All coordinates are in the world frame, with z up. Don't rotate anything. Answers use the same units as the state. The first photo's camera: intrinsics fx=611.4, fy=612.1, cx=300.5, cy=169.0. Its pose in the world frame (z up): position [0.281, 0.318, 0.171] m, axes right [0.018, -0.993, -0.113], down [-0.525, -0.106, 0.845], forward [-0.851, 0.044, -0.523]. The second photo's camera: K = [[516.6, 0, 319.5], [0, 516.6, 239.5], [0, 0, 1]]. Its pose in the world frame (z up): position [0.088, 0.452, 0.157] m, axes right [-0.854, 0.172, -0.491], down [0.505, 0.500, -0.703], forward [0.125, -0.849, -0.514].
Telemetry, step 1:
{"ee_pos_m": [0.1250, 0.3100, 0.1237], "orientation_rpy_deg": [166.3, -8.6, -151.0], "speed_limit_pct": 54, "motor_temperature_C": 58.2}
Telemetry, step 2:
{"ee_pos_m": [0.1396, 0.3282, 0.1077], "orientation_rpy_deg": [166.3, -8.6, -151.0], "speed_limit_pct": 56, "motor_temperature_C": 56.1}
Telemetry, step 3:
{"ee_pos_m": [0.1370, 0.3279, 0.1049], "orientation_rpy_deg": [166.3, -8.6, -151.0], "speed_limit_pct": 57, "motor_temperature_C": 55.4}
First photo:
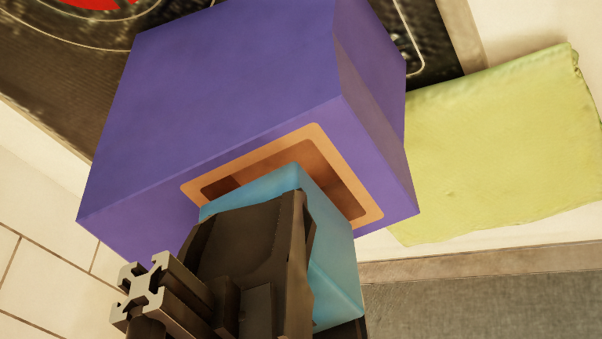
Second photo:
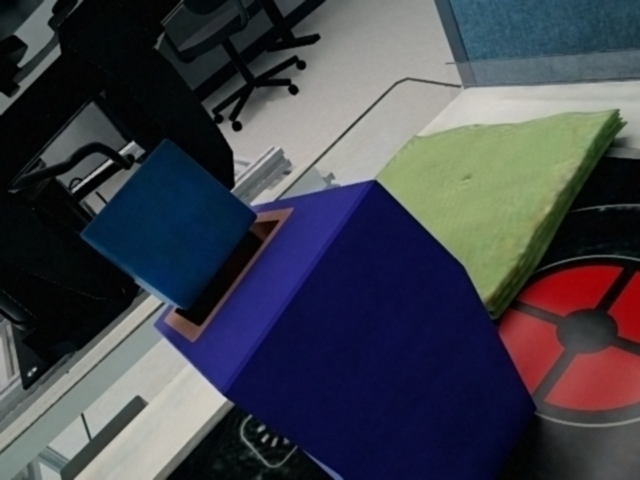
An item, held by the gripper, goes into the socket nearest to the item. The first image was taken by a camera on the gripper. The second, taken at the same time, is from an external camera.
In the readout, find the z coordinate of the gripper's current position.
0.1049 m
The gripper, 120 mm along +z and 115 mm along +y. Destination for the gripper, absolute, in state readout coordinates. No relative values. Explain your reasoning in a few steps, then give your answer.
Now at [0.1370, 0.3279, 0.1049]
Move by [0.0000, 0.1150, 0.1200]
x: 0.1370 + 0.0000 = 0.1370
y: 0.3279 + 0.1150 = 0.4429
z: 0.1049 + 0.1200 = 0.2249
So: [0.1370, 0.4429, 0.2249]
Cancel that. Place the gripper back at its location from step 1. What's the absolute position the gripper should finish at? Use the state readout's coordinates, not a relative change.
[0.1250, 0.3100, 0.1237]
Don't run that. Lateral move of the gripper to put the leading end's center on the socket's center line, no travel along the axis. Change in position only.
[-0.0001, -0.0022, -0.0003]
